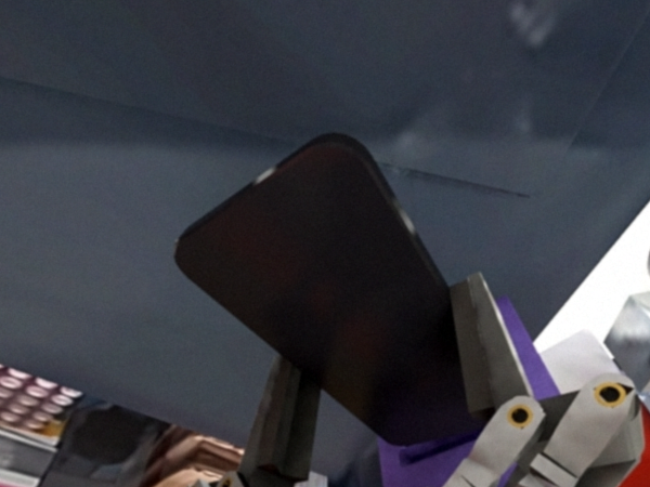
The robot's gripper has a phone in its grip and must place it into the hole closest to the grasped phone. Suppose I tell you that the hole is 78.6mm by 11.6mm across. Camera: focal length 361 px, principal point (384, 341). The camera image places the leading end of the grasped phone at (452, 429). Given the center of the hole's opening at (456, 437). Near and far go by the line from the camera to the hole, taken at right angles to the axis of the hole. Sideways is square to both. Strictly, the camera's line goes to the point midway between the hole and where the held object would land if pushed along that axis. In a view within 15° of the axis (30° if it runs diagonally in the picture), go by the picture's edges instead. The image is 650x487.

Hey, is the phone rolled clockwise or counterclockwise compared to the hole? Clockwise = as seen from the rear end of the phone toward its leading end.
Clockwise
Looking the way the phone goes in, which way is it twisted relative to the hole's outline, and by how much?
Clockwise, 8°
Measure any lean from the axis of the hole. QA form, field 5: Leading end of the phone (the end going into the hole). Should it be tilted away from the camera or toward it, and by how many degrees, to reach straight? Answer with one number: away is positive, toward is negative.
3°
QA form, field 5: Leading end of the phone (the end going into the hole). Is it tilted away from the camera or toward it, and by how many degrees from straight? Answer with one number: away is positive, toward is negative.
-3°
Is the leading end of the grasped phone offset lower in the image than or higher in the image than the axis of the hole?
Higher
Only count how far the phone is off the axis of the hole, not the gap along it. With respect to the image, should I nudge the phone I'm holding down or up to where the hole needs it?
down
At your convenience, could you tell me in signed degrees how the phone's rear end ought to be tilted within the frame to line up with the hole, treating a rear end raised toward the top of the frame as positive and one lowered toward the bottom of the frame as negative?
-3°
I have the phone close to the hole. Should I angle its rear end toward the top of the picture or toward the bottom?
Bottom
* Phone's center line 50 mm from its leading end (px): (412, 383)
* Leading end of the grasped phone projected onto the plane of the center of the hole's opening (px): (458, 434)
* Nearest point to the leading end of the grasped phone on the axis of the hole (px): (450, 431)
